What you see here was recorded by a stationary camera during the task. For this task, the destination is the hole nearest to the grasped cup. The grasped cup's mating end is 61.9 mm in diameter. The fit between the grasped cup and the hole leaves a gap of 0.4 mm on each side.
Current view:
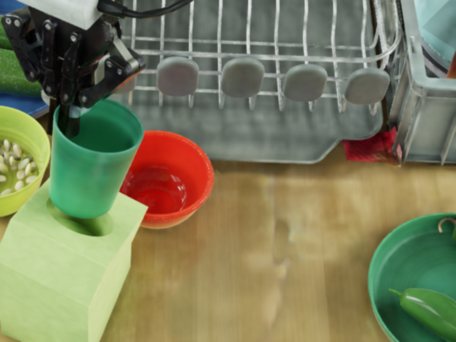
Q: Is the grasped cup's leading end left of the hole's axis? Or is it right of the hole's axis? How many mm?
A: 5.8 mm left
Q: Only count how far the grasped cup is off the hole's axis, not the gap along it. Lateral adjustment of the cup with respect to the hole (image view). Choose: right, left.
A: Right
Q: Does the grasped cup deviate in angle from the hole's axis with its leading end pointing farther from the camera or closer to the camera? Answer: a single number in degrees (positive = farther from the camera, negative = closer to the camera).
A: 14
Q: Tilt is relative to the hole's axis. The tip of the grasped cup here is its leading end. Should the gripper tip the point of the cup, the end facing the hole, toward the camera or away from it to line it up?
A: Toward the camera
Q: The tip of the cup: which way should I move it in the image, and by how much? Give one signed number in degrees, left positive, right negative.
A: 7°
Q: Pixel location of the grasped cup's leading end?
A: (80, 197)
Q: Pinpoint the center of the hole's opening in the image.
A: (80, 214)
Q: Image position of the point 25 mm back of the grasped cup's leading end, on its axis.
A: (86, 176)
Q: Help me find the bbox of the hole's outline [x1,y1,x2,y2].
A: [46, 193, 114, 236]
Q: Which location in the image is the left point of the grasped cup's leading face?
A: (50, 187)
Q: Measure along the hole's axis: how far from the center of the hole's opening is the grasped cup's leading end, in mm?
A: 12.6 mm
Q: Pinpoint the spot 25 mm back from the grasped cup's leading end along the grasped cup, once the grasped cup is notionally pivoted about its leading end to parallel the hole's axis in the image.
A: (91, 173)
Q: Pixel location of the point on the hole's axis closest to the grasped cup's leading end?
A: (85, 202)
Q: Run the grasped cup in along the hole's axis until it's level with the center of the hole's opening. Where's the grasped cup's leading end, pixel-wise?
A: (75, 209)
